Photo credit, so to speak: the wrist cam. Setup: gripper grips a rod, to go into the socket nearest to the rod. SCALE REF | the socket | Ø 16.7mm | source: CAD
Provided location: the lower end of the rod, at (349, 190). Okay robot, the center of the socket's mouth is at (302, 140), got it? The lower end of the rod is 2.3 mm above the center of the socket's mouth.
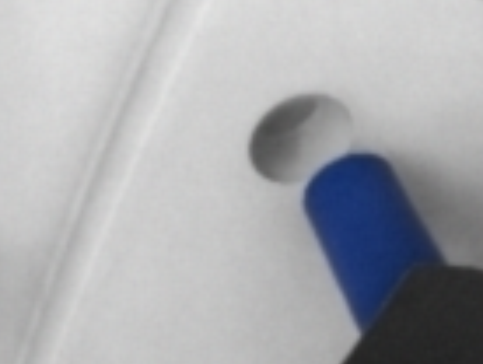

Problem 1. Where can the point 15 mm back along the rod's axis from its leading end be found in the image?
(381, 253)
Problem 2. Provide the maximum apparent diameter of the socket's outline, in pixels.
108 px
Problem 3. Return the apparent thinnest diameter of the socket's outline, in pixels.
82 px
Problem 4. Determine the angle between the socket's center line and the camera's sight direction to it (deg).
40.8°
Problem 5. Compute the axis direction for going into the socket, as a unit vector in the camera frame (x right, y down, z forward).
[-0.40, -0.65, 0.65]
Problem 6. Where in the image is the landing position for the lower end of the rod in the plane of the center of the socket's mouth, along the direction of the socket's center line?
(344, 181)
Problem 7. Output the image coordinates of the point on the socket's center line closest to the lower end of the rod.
(307, 149)
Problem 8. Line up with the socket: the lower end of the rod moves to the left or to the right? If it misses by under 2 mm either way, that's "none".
left
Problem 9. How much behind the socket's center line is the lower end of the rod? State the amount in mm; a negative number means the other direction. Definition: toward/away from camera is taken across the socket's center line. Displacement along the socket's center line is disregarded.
12.1
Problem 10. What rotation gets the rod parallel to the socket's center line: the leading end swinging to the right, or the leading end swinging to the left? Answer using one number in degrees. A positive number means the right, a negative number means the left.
-2.5
